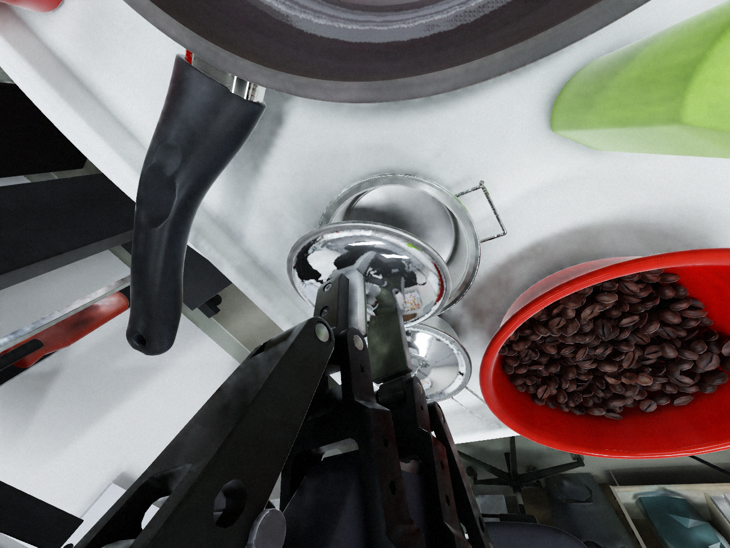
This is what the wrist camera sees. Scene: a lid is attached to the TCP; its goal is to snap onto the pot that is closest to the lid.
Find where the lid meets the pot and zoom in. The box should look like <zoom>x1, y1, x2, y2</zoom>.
<zoom>160, 40, 560, 440</zoom>
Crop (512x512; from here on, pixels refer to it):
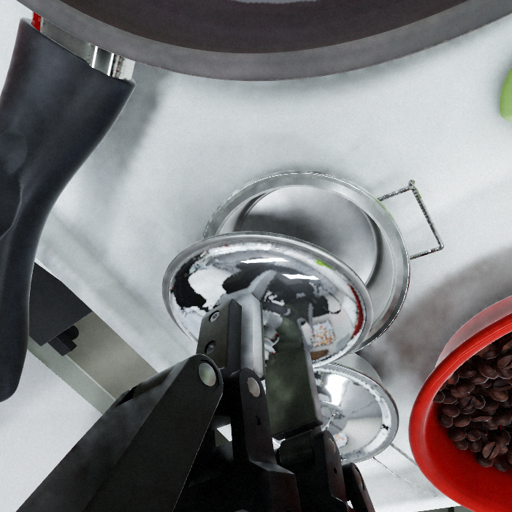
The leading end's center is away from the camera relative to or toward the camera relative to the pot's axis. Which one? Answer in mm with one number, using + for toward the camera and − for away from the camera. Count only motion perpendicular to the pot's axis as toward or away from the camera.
-12
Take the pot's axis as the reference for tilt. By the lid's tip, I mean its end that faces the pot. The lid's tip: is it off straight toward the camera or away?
Toward, by 17°.
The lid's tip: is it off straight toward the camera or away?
Toward, by 17°.
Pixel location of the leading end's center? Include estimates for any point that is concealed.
[264, 314]
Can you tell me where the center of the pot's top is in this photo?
[296, 282]
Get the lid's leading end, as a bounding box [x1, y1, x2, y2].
[163, 230, 373, 366]
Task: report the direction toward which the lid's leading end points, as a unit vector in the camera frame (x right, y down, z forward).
[0.15, -0.75, 0.64]
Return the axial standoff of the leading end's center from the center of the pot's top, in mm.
17
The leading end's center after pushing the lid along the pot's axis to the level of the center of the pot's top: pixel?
[271, 296]
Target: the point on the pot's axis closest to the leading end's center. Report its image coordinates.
[292, 299]
